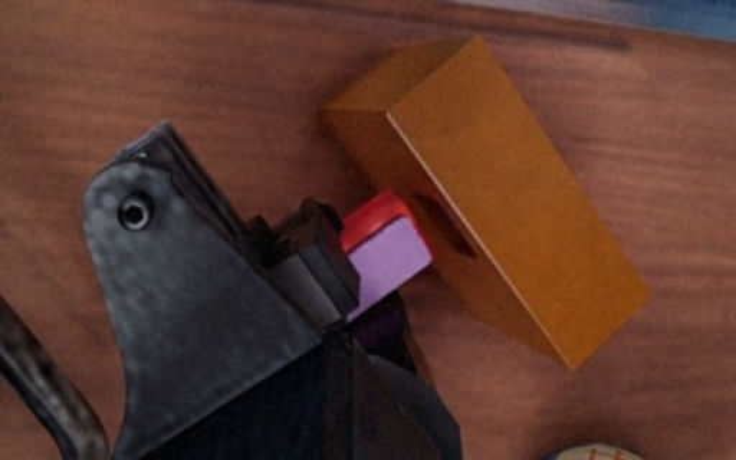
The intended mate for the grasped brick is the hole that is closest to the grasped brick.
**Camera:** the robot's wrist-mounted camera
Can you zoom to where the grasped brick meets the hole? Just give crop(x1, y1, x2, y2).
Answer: crop(320, 90, 530, 300)
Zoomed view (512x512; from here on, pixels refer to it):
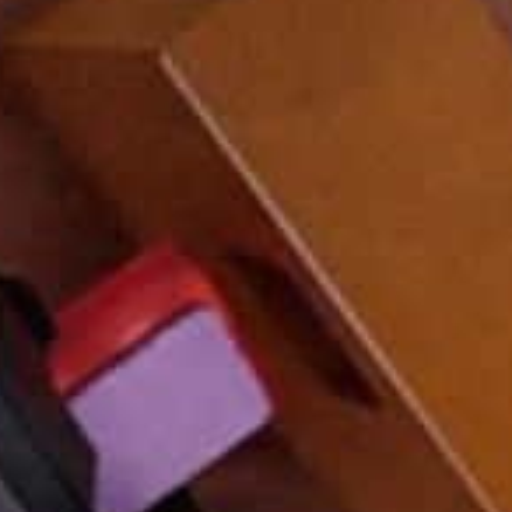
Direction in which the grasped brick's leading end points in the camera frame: [0.81, -0.58, 0.08]
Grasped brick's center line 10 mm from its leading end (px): [135, 392]

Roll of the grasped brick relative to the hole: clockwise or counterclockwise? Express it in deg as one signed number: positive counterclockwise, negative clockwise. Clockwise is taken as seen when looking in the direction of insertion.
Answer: -14

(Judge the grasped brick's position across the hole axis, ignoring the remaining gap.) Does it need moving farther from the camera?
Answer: No.

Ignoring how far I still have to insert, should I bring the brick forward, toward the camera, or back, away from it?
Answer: I should bring it forward.
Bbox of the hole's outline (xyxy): [220, 246, 392, 416]
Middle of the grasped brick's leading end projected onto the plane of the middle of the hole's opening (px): [259, 299]
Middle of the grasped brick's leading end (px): [228, 325]
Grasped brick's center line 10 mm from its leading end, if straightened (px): [142, 400]

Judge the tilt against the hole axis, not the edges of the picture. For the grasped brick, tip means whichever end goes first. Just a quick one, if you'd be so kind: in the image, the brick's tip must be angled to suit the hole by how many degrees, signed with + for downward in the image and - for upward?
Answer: -5°
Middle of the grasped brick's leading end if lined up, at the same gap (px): [273, 357]
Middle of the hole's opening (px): [304, 329]

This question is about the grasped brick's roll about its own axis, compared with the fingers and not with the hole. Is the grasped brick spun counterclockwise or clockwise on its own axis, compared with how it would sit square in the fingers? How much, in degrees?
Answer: 14° clockwise
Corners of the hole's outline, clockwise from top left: [220, 246], [278, 261], [392, 416], [327, 391]

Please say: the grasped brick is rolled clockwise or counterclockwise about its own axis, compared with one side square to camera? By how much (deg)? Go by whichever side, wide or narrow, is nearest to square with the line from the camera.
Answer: 33° clockwise

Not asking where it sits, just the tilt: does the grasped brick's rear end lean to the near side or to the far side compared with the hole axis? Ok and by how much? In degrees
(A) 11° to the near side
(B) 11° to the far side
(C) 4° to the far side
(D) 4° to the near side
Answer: C

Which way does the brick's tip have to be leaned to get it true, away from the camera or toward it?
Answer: Away
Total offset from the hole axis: 7 mm
